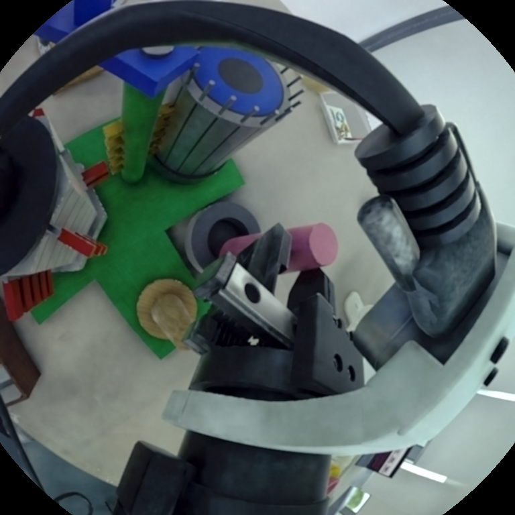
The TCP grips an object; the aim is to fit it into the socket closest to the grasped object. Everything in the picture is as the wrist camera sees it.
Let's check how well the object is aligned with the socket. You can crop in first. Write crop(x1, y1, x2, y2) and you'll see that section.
crop(160, 190, 360, 390)
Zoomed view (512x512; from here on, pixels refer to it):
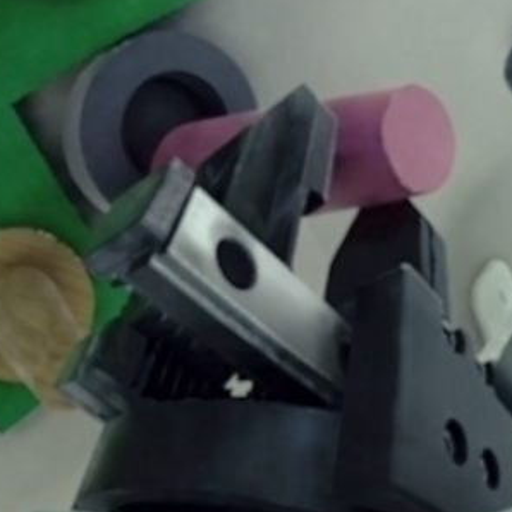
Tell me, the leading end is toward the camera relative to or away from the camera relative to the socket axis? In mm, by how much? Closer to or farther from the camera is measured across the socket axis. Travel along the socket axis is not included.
7.1 mm away
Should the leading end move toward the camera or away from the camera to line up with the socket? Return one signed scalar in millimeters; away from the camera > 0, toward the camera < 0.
-7.1
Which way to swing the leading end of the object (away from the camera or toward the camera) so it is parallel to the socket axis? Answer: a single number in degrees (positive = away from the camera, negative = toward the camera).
-1.4
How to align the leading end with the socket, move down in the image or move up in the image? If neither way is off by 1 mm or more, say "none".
up
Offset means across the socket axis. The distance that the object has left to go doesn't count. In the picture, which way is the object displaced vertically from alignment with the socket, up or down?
Down
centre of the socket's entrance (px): (178, 130)
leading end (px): (203, 178)
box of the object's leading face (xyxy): [149, 122, 251, 235]
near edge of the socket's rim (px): (121, 128)
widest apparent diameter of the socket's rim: 120 px
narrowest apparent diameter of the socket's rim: 108 px
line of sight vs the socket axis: 25.7 degrees
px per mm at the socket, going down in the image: 2.7
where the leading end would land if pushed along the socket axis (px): (194, 177)
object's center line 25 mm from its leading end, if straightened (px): (239, 182)
